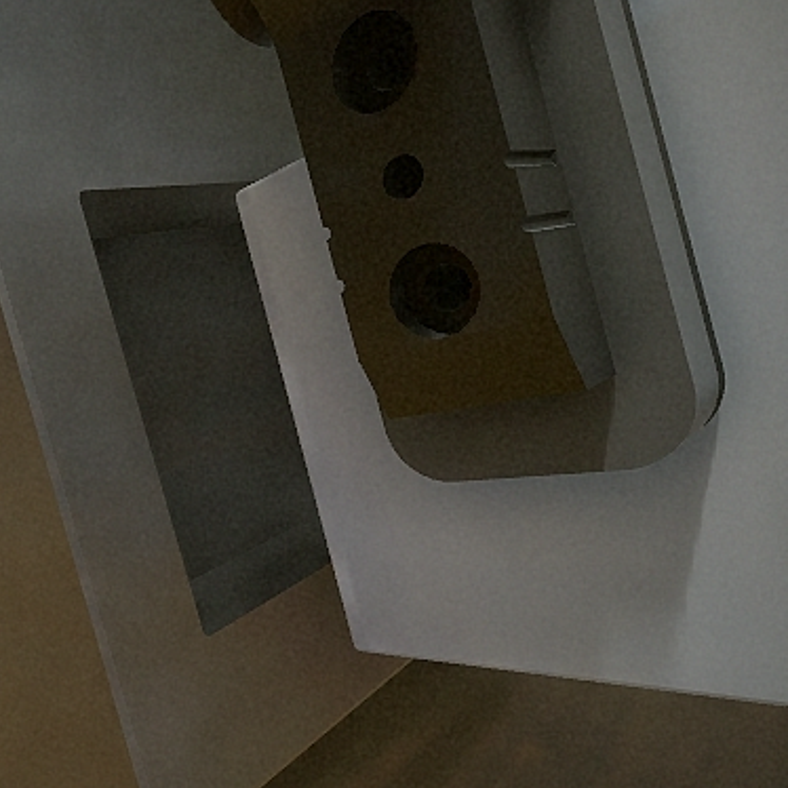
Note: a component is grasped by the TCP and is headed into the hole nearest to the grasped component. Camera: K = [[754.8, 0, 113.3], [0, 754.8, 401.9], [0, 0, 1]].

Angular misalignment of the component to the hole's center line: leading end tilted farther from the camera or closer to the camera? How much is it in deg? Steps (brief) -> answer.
If it were straight, the component would be seen about 60° from end-on
It's seen about 60° from end-on
Its back end leans 60 - 60 = 0°
So: 0 degrees
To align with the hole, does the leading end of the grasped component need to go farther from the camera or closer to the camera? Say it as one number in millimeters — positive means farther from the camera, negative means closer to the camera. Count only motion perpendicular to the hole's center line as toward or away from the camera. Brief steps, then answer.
Leading end at (420, 376), hole at (291, 368)
Gap along the axis ≈ 12.3 mm
Pushed straight in, it lands at (341, 393)
Its miss has a component of 42.0 px farther from the camera
Scale that way ≈ 4.5 px/mm
Offset = 42.0 / 4.5 = 9.3 mm
So: -9.3
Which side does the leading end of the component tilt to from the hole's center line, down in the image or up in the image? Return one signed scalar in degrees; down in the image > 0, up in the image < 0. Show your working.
Leading end at (420, 376)
30 mm back along its center line: (702, 318)
If it were straight, that would be at (702, 315)
The difference has a component of 2.8 px down in the image
At about 10.32 px/mm, that's 2.8 / 10.32 = 0.3 mm
Its back end leans asin(0.3 / 30) = 1° that way, so its leading end points up in the image
So: -1
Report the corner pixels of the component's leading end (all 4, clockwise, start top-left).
(227, 194), (468, 180), (557, 505), (353, 653)
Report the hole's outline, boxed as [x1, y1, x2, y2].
[76, 175, 443, 638]
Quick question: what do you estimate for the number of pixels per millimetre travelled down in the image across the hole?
7.5
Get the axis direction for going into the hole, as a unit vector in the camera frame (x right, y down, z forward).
[-0.60, 0.17, 0.78]
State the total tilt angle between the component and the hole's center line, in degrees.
1 degree
